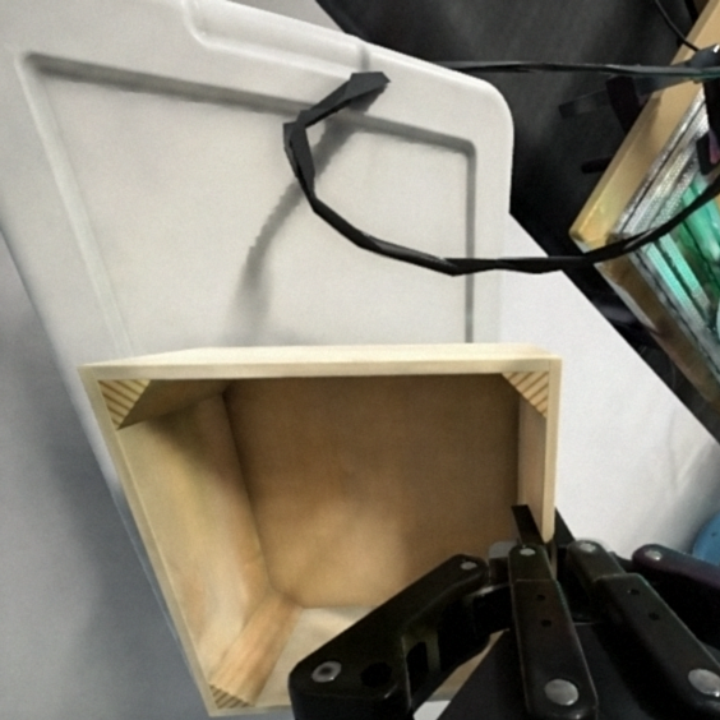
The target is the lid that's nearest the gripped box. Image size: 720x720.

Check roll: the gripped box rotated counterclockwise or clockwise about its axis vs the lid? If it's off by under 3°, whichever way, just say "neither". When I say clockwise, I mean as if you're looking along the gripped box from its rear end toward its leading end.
neither
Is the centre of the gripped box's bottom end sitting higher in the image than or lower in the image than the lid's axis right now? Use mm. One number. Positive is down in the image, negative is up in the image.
4
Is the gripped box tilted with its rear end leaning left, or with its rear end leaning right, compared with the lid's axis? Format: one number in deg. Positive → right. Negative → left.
-25
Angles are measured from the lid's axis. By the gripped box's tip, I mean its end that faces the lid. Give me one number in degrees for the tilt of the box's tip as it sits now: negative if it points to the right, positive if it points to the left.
-25°
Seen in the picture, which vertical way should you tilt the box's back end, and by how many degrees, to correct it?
Down, 8°
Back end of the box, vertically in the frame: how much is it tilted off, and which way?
8°, up
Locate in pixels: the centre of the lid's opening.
(339, 446)
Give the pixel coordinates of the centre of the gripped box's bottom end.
(387, 493)
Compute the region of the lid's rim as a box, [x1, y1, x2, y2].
[9, 46, 481, 673]
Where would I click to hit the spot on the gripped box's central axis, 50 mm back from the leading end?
(365, 548)
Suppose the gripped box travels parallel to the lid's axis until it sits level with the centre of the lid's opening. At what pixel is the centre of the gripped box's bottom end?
(357, 448)
